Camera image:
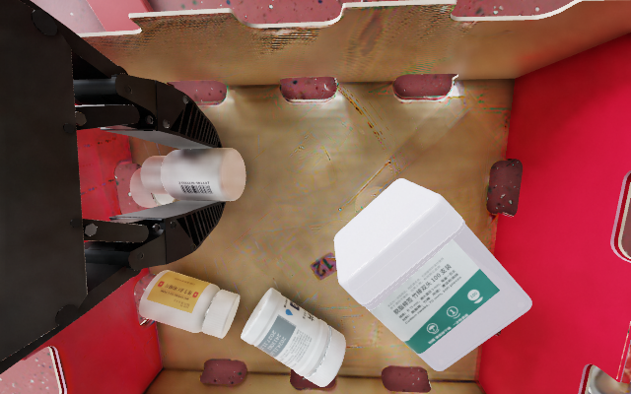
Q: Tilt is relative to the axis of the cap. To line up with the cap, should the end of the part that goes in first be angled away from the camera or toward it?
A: toward

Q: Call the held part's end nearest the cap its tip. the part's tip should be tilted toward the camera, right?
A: yes

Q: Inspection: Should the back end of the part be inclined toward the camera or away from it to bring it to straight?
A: The back end should be inclined 8.0° away from the camera.

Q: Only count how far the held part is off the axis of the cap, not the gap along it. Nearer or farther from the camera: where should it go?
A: farther

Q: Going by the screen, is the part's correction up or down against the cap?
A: The correction is down on the screen.

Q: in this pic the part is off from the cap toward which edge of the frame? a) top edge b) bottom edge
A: a
